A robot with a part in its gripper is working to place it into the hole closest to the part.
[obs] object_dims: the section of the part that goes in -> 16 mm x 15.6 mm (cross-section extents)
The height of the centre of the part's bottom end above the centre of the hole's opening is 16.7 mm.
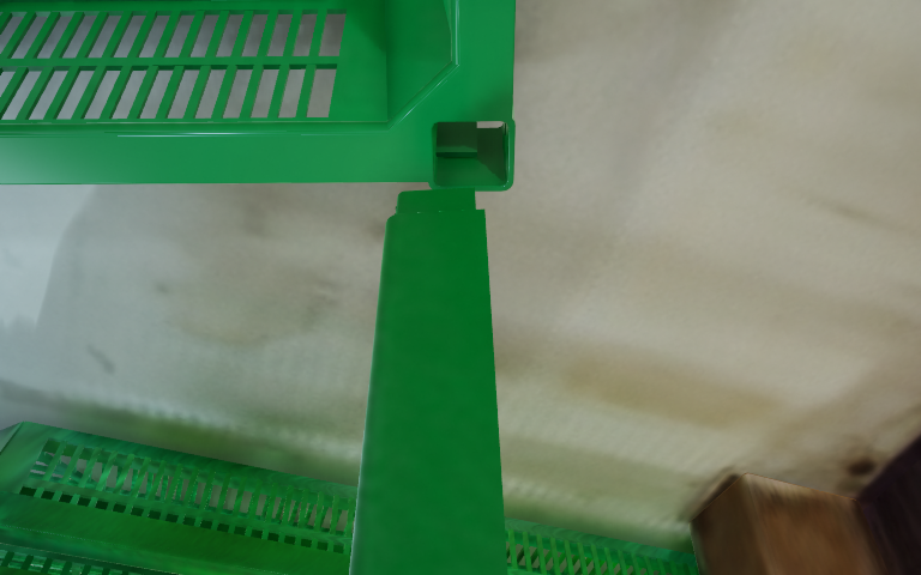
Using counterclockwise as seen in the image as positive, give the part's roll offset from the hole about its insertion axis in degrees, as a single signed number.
3

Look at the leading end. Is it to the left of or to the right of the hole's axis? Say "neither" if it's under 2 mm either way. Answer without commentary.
left

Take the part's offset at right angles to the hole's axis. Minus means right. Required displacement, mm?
-6.4 mm

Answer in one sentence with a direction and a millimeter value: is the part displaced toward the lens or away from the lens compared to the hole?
It is displaced 5.7 mm away from the lens.

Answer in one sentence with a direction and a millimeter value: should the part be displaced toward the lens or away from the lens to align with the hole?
It should be displaced 5.7 mm toward the lens.

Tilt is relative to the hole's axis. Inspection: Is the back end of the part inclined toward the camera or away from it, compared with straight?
The back end is inclined 3° toward the camera.

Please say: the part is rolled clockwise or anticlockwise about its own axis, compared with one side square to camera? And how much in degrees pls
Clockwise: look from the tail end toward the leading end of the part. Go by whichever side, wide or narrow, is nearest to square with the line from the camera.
5° anticlockwise

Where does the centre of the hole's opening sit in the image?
(470, 155)

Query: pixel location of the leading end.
(438, 221)

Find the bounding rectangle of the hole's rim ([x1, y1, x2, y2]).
[431, 121, 509, 187]

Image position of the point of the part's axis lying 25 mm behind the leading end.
(437, 296)

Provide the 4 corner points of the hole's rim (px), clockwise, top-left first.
(431, 122), (509, 121), (507, 186), (434, 187)

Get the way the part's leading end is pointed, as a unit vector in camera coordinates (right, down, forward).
[-0.01, -0.61, 0.80]

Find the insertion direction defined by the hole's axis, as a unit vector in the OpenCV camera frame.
[0.01, -0.64, 0.77]

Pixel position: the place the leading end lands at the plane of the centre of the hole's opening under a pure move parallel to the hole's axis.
(440, 177)
